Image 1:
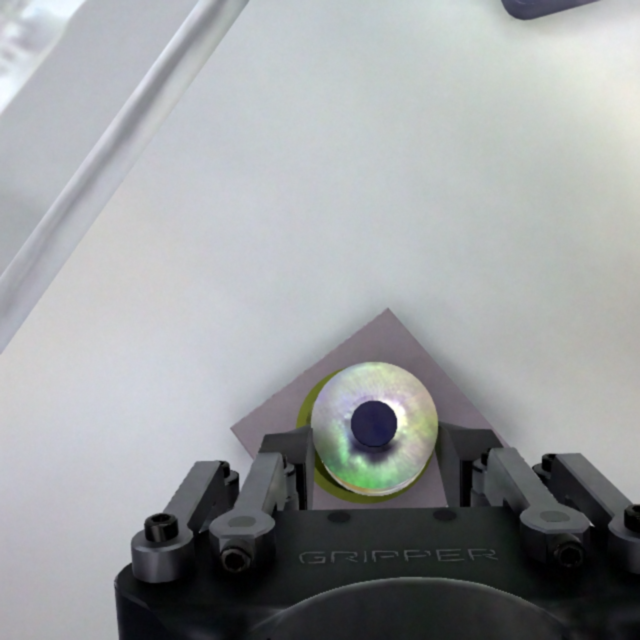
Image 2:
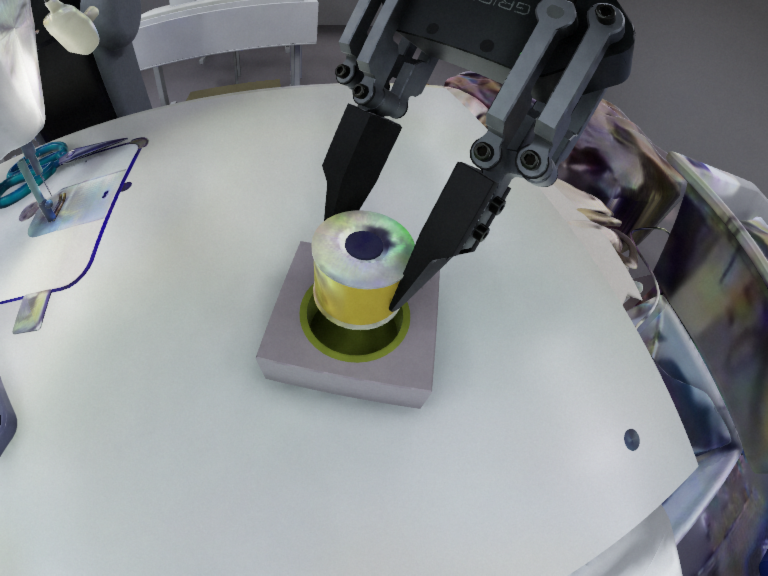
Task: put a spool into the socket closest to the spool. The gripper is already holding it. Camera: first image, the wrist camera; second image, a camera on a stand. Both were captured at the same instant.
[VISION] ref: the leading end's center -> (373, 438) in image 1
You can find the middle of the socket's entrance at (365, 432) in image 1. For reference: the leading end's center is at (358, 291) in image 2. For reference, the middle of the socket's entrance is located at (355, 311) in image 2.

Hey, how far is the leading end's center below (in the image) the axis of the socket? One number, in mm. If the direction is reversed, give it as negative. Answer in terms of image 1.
3.7
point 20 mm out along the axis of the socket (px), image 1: (364, 420)
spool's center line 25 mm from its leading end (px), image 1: (373, 425)
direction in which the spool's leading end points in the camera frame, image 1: [0.07, 0.31, 0.95]
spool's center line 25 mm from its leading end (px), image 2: (363, 250)
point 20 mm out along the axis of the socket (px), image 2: (357, 283)
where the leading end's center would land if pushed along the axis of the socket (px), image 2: (357, 303)
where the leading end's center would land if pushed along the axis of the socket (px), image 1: (373, 442)
